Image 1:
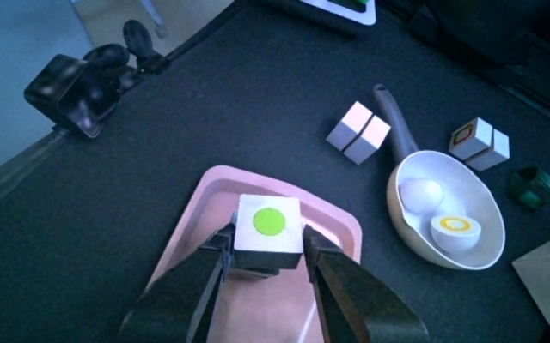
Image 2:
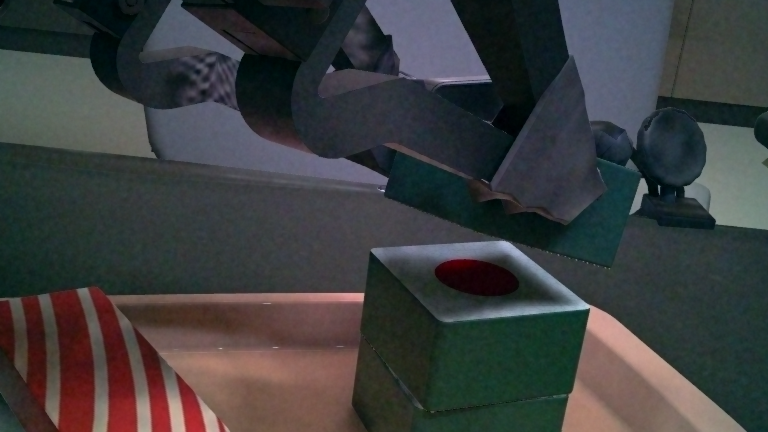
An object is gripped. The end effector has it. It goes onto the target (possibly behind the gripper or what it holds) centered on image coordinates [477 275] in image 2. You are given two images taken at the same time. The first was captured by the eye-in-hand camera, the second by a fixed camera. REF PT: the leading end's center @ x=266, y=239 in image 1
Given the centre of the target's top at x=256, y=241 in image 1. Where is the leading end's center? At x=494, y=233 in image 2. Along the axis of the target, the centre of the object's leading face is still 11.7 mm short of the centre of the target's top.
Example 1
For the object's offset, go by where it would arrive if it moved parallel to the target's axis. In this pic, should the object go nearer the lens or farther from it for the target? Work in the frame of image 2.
Farther
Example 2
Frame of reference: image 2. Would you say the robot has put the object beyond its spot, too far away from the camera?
No
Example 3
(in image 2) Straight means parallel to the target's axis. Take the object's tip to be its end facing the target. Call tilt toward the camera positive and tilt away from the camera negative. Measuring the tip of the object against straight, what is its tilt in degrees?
+18°
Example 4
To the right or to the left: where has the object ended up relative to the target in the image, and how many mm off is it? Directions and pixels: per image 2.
To the right, 2.0 mm
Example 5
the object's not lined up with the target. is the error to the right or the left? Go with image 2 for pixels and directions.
to the right
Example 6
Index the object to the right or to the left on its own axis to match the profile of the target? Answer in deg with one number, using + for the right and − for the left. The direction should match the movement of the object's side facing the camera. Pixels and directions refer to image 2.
-4
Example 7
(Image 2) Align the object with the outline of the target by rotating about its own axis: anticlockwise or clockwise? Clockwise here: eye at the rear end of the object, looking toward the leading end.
clockwise
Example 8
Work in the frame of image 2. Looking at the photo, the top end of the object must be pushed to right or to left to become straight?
left
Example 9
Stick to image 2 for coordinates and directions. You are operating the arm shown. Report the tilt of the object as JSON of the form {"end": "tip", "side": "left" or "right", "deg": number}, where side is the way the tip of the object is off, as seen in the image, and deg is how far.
{"end": "tip", "side": "left", "deg": 8}
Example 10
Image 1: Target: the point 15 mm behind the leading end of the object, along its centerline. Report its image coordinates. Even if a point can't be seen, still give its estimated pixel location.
x=268, y=227
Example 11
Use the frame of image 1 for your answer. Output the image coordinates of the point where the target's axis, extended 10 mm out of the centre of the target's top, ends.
x=259, y=238
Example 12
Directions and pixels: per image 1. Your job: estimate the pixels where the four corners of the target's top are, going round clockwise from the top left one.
x=234, y=209, x=285, y=220, x=279, y=276, x=221, y=266
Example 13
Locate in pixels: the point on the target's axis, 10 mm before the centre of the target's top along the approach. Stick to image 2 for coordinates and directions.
x=484, y=233
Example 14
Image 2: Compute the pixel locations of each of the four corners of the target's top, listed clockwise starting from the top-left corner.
x=366, y=246, x=507, y=238, x=595, y=307, x=439, y=321
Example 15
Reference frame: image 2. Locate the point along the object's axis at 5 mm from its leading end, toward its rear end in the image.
x=501, y=211
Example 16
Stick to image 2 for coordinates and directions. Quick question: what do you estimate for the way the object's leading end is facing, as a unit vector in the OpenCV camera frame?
[-0.30, 0.95, 0.06]
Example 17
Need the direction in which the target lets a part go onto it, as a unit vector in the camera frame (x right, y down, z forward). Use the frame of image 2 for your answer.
[-0.12, 0.93, 0.35]
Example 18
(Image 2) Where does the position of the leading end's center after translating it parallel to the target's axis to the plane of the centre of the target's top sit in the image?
x=485, y=284
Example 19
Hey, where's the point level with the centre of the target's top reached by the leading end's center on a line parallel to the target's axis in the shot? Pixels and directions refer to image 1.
x=262, y=243
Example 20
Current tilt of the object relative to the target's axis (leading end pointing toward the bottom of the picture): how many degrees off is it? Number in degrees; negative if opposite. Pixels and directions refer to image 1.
18
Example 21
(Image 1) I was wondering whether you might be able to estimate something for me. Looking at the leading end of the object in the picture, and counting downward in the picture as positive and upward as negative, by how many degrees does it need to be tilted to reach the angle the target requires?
-18°
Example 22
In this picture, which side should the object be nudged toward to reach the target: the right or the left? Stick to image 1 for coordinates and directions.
It should be nudged toward the left.
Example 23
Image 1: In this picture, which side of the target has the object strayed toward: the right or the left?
It has strayed toward the right.
